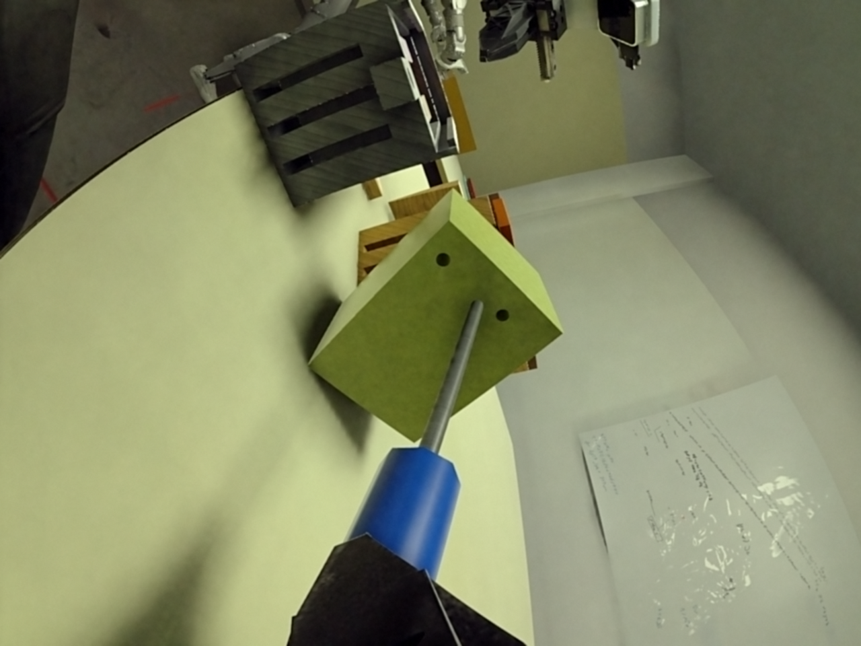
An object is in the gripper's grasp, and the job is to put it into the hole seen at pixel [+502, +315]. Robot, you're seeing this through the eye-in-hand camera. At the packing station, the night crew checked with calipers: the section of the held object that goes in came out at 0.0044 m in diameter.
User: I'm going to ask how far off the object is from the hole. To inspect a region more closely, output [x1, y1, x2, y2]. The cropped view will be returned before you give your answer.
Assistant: [450, 260, 550, 360]
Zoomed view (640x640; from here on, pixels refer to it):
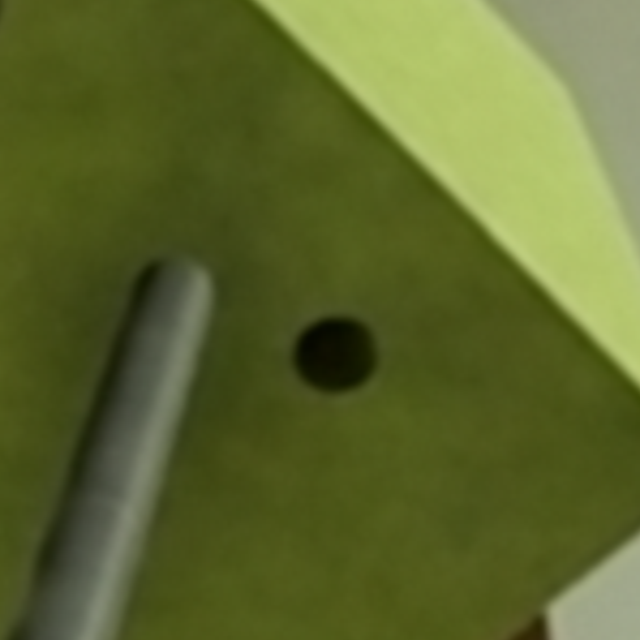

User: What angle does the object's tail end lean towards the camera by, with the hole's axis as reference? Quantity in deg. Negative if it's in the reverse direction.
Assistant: 3

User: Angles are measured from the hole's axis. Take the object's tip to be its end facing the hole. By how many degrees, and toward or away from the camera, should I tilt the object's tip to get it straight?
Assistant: 3 degrees, toward the camera.

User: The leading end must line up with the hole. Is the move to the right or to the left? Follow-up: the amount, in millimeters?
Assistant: 8.3 mm right

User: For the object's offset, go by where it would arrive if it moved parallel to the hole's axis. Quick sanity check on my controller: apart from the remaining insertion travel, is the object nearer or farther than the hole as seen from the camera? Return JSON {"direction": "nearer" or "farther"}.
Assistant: {"direction": "nearer"}

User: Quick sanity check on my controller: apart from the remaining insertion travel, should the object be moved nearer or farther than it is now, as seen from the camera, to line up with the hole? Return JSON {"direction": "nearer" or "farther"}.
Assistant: {"direction": "farther"}

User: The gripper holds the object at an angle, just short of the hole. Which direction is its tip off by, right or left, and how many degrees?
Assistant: Right, 9 degrees

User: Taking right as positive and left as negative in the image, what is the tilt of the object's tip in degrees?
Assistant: 9°

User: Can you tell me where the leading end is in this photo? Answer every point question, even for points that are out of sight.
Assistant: (177, 280)

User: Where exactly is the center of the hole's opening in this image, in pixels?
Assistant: (336, 355)

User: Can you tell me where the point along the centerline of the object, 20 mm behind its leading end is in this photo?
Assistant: (121, 453)

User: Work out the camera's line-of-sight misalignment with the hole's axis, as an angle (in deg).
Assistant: 29

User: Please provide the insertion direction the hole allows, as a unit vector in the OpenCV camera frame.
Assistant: [0.07, -0.49, 0.87]

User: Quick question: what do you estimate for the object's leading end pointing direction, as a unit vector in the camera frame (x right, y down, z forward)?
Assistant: [0.24, -0.46, 0.86]

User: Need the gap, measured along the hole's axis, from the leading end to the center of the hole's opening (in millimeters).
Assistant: 2.7

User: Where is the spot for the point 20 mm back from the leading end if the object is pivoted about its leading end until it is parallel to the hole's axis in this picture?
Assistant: (191, 467)

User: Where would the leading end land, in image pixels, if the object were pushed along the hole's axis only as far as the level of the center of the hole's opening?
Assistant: (175, 258)

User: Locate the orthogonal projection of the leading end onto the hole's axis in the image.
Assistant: (340, 378)

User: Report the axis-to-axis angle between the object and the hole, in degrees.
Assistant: 10
